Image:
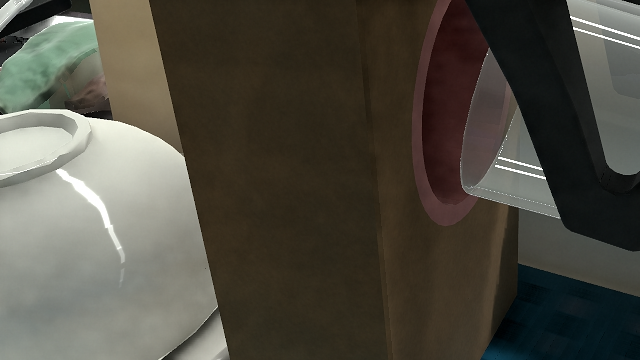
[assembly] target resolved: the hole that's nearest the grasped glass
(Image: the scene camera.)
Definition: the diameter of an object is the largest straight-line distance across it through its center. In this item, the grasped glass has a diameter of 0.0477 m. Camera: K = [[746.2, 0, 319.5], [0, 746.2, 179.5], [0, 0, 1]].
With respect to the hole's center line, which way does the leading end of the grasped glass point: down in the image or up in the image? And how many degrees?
9.1 degrees up
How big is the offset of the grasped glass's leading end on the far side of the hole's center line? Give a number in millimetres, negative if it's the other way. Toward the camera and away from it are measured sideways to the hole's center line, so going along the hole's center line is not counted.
4.3
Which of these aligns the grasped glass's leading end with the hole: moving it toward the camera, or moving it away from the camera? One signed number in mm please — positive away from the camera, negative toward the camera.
-4.3
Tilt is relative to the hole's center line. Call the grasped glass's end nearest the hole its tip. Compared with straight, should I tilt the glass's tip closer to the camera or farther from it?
Farther from the camera.
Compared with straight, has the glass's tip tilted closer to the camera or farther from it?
Closer to the camera.
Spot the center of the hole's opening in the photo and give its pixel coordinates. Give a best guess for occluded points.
[469, 93]
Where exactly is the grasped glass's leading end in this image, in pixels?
[501, 88]
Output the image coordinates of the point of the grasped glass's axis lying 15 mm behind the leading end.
[571, 107]
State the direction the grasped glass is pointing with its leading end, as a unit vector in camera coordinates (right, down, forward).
[-0.86, -0.32, 0.39]
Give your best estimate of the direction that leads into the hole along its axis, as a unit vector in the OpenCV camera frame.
[-0.85, -0.17, 0.50]
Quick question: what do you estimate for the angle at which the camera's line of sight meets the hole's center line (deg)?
70.0
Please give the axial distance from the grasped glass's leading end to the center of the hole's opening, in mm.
5.4
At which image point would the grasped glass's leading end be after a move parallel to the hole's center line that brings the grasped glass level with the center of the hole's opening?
[477, 85]
